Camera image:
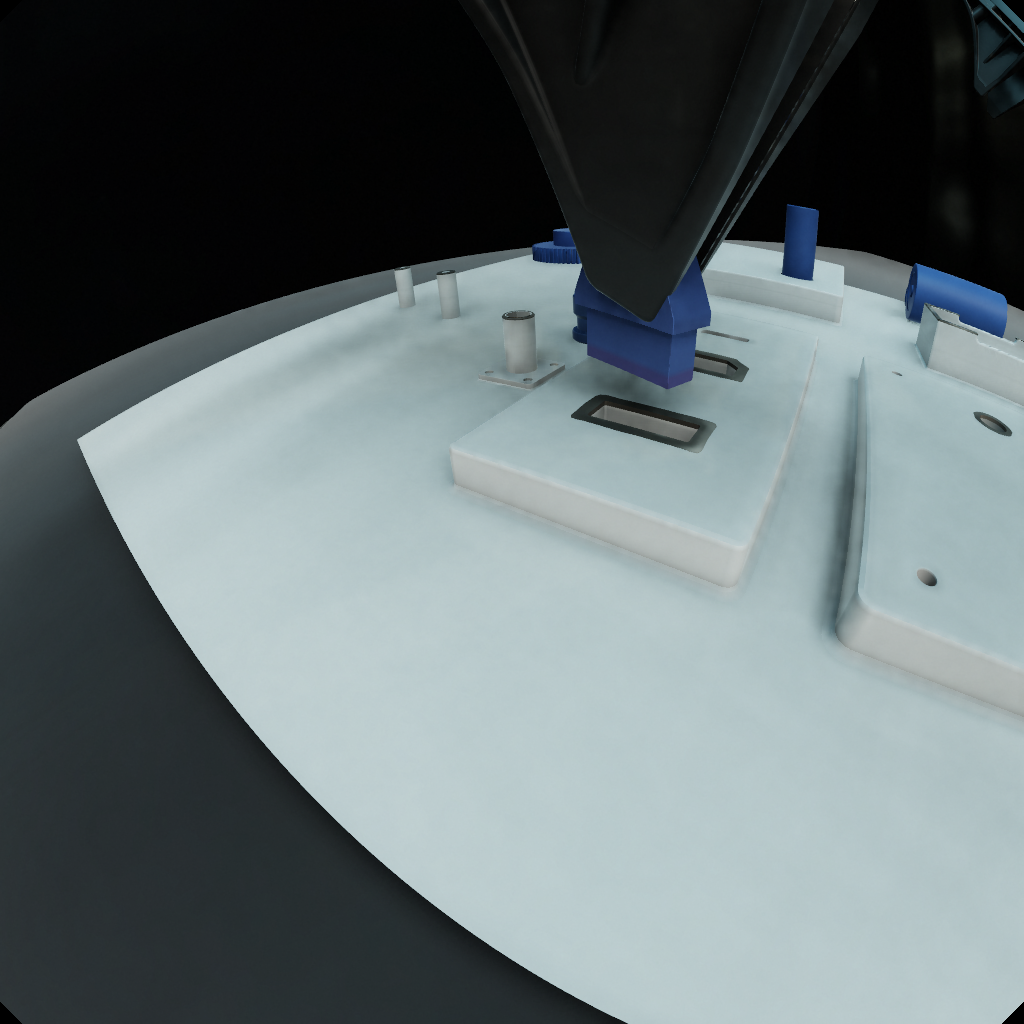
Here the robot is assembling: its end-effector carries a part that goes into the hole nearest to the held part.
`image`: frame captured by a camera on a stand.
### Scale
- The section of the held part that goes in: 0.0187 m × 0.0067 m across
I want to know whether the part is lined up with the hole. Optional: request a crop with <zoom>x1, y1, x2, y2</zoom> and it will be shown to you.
<zoom>510, 260, 740, 490</zoom>
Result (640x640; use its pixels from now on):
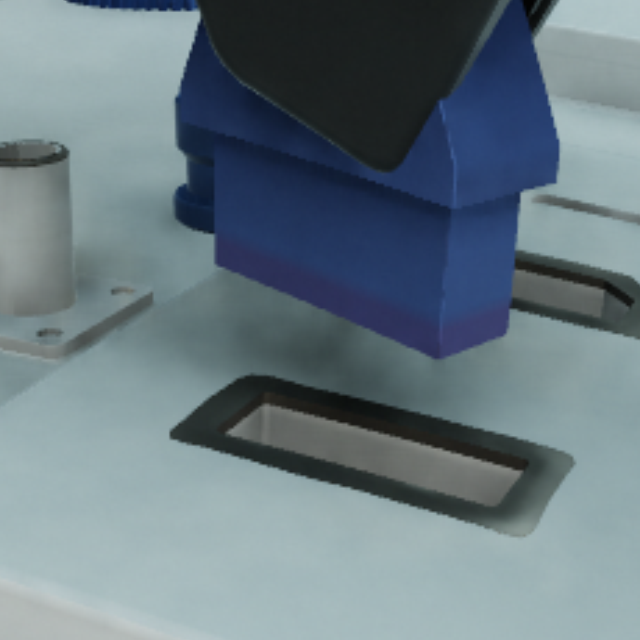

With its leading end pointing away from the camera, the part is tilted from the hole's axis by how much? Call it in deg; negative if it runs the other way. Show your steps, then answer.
If it were straight, the part would be seen about 70° from end-on
It's seen about 69° from end-on
Its tail end leans 70 - 69 = 1° toward the camera, so its leading end points away from the camera
=> 1

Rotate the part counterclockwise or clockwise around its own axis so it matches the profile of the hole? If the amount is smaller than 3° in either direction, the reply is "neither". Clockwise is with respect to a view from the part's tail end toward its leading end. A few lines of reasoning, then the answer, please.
Across its leading end, its midline runs from (250, 255) to (474, 347)
Matched to the hole, that would run from (222, 267) to (498, 332)
So it's rolled about 19° clockwise
=> Counterclockwise

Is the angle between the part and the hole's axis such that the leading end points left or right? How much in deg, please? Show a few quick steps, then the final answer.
Leading end at (355, 297)
10 mm back along its center line: (363, 141)
If it were straight, that would be at (361, 140)
The difference has a component of 2.3 px right
At about 17.04 px/mm, that's 2.3 / 17.04 = 0.1 mm
Its tail end leans asin(0.1 / 10) = 1° that way, so its leading end points left
=> Left, 1°

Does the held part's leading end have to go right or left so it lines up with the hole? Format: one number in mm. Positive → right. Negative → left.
1.6

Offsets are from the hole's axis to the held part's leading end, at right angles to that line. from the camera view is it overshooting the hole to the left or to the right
to the left

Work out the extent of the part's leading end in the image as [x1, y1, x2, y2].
[213, 245, 508, 361]

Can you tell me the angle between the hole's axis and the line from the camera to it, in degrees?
64°

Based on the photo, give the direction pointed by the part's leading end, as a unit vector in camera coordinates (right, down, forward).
[0.06, 0.78, 0.62]

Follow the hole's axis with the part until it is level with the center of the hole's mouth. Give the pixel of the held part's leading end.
(348, 434)
